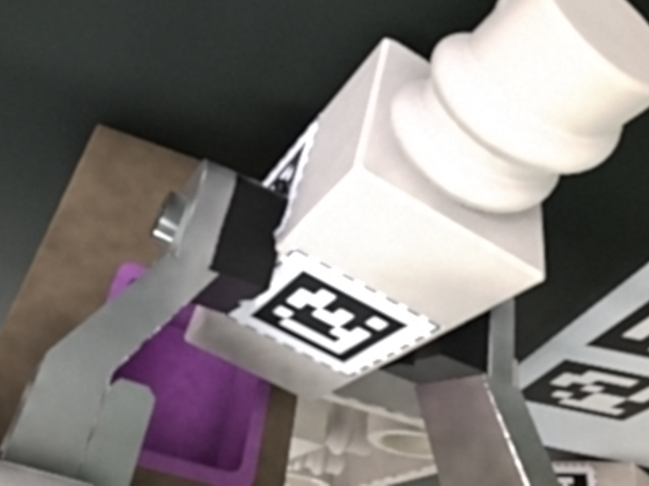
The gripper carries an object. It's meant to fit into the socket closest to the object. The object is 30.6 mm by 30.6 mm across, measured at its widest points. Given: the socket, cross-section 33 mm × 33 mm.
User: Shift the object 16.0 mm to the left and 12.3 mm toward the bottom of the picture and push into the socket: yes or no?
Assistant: No. Tilt the object's rear end 7° to the left and 2° toward the bottom of the picture, pivoting on its leading end. Twist it 7° anticlockwise, as seen from its rear end. Then make that move, and guide it straight in.
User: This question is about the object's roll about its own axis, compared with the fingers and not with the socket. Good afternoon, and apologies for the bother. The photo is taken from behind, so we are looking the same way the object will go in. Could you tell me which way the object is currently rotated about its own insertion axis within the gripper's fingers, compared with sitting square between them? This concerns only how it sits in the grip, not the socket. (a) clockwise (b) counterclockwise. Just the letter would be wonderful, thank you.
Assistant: a
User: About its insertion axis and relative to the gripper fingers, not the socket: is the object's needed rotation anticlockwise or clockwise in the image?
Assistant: anticlockwise
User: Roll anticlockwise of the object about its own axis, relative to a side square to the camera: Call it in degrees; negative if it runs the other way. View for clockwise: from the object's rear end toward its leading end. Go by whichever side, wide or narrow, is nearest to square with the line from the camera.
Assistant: +28
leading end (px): (268, 309)
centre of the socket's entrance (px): (182, 369)
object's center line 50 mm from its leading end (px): (407, 191)
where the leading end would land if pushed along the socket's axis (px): (256, 321)
